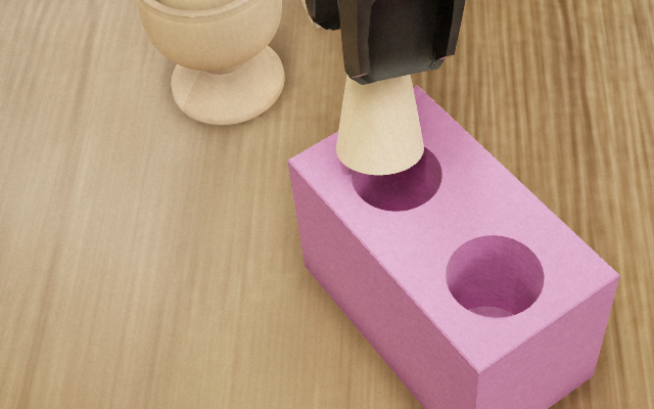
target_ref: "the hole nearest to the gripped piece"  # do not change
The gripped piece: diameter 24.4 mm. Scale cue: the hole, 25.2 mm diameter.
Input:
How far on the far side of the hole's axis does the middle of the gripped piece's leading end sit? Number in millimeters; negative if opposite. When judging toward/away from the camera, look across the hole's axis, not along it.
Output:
5.9
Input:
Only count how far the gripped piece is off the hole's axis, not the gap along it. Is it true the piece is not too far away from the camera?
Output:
No
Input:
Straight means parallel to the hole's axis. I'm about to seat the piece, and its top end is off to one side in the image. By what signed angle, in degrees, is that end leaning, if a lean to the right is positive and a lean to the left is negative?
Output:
1.6°
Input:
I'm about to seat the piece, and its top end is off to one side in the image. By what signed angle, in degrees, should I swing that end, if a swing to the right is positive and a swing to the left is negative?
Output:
-1.6°
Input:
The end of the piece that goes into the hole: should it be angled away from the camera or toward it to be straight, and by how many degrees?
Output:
Away from the camera, 14.4°
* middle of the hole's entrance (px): [396, 174]
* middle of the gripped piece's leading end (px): [379, 149]
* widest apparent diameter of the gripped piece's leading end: 87 px
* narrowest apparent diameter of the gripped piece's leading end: 51 px
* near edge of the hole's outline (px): [398, 211]
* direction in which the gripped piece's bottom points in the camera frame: [0.05, 0.78, 0.63]
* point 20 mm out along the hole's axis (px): [394, 127]
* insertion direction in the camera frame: [0.07, 0.60, 0.80]
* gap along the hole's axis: 4.4 mm
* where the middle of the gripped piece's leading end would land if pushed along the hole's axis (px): [380, 159]
